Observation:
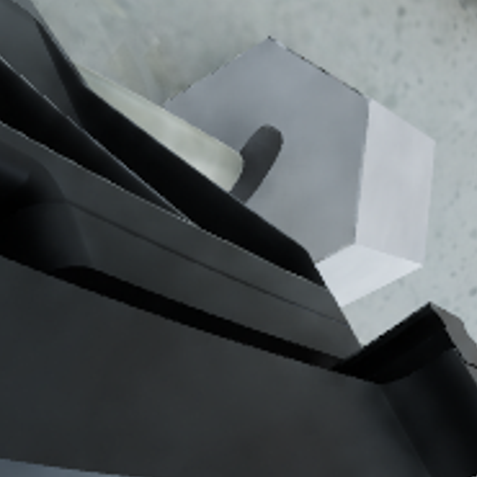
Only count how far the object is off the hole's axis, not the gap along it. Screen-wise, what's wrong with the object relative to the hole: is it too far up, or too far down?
It's too far down on the screen.
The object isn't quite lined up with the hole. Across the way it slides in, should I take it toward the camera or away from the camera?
away
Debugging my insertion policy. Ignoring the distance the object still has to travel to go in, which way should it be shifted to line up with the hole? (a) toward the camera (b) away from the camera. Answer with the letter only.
b
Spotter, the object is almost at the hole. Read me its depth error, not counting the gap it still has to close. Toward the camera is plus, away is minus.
+1 mm
